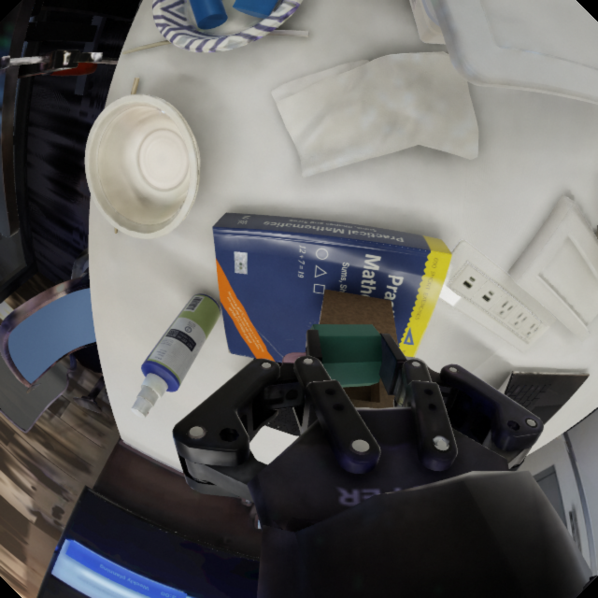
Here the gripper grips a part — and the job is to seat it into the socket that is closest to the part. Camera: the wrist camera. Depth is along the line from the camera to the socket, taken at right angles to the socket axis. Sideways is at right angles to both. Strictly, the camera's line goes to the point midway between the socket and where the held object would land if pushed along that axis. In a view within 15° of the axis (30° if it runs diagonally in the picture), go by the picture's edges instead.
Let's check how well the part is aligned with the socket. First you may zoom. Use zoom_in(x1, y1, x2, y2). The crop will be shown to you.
zoom_in(220, 300, 410, 490)
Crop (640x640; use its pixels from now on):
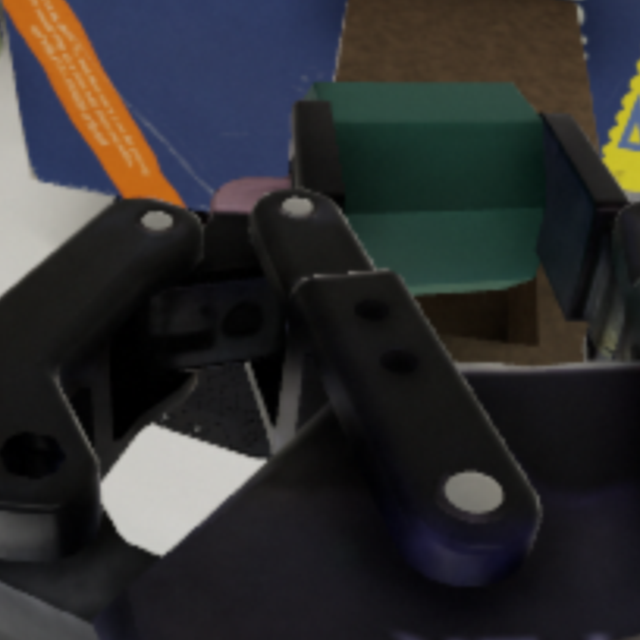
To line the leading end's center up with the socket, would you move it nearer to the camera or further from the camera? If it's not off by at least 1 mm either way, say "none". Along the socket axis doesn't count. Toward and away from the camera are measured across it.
Further
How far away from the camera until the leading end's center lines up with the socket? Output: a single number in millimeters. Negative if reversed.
16.4
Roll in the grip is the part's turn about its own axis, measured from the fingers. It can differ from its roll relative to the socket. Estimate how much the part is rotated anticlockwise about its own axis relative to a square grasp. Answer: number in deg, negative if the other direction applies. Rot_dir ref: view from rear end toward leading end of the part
8
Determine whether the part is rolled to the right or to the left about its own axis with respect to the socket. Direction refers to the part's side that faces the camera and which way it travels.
Right
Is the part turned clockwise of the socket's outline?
No.
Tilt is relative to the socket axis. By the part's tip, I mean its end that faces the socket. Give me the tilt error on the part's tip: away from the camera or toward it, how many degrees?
Toward the camera, 15°
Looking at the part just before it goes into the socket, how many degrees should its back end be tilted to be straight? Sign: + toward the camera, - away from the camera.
+15°
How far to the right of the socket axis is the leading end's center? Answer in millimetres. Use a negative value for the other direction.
-8.2
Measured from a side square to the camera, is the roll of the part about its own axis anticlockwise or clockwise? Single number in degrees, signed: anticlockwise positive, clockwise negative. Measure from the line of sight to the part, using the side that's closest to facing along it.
21
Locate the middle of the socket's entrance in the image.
(444, 259)
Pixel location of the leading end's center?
(398, 270)
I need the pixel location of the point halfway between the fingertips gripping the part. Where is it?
(427, 151)
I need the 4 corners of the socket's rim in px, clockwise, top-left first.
(357, 178), (532, 205), (538, 346), (339, 318)
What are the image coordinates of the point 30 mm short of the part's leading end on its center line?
(422, 139)
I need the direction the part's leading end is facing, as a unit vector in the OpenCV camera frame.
[-0.08, 0.93, 0.35]
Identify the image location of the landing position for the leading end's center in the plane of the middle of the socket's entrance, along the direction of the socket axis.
(387, 303)
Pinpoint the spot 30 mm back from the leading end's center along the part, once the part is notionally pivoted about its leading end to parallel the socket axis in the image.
(430, 168)
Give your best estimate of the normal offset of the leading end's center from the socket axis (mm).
18.4 mm
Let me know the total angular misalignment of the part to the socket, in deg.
16°
